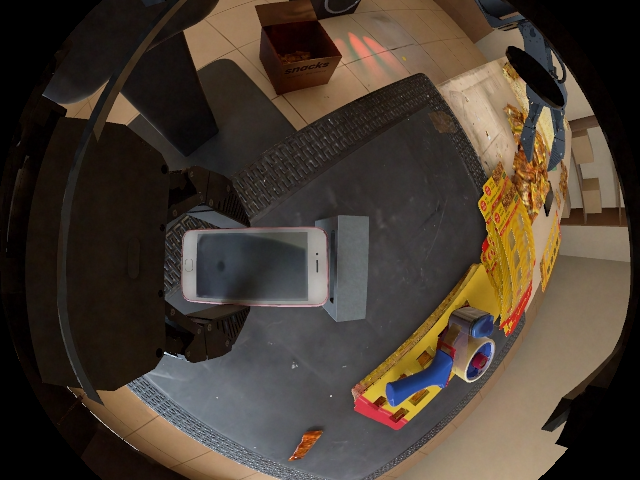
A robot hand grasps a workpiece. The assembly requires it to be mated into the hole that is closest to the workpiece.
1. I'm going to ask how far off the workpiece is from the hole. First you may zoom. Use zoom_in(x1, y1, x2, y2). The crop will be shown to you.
zoom_in(120, 150, 440, 470)
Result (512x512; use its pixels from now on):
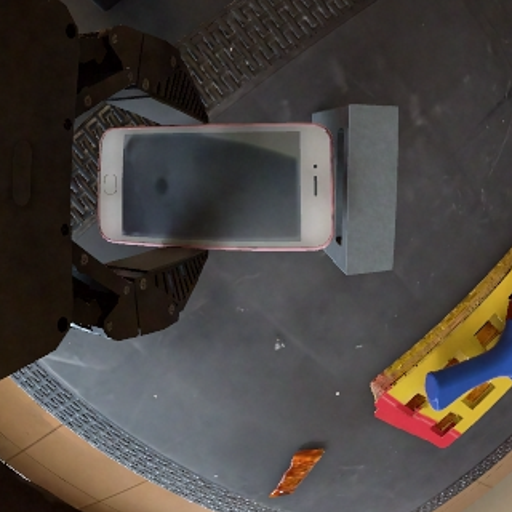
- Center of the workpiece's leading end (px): [333, 186]
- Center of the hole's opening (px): [339, 187]
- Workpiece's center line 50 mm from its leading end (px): [242, 186]
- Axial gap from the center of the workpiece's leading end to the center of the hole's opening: 0.95 cm
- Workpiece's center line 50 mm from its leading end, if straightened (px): [241, 187]
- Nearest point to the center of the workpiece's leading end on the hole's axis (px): [324, 188]
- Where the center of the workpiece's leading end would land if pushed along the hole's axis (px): [350, 185]

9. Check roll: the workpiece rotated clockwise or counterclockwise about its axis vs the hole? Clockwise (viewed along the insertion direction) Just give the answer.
Counterclockwise

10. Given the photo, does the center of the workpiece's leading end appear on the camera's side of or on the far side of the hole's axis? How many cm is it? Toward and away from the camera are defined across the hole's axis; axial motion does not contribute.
Hard to tell from this view: somewhere between 3.10 cm to the camera's side and 1.70 cm to the camera's side. I'd look again from closer, or from another side.

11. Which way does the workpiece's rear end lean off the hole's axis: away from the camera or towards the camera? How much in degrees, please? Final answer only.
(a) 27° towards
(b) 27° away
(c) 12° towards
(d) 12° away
d

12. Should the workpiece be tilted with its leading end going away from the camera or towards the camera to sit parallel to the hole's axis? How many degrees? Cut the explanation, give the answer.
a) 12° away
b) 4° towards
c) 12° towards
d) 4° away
a
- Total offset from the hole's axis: 1.95 cm
